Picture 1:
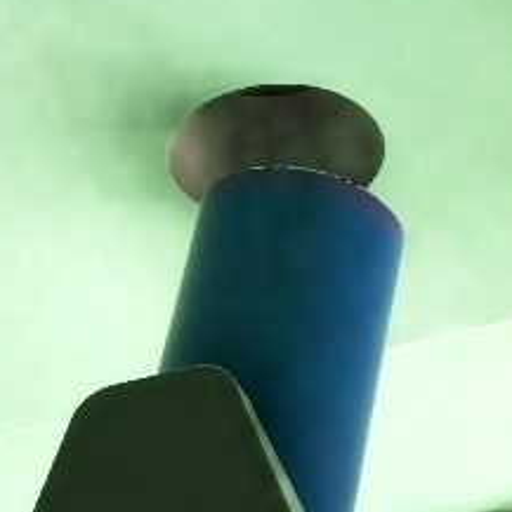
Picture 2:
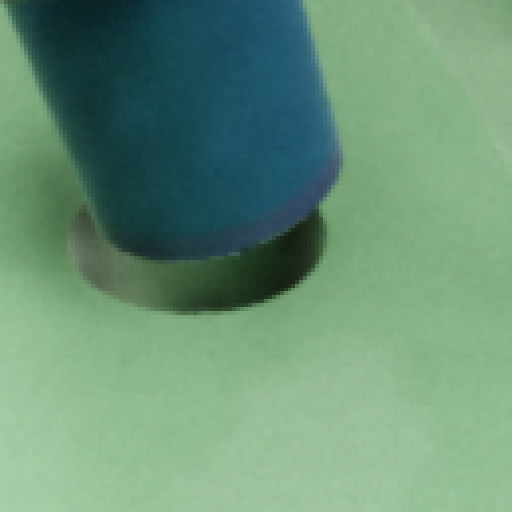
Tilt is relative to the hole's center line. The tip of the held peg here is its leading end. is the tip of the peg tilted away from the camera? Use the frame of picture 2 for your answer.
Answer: yes
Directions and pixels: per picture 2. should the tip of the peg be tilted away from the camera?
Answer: no
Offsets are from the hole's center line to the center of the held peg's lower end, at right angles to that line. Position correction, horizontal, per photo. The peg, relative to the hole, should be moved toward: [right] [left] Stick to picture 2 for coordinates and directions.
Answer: Left
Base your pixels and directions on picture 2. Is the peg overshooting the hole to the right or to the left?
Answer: right
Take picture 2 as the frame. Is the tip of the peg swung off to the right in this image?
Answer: Yes.
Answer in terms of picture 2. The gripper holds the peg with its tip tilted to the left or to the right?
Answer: The tip is tilted to the right.
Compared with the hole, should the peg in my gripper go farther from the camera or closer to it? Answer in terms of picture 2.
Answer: It should go farther from the camera.
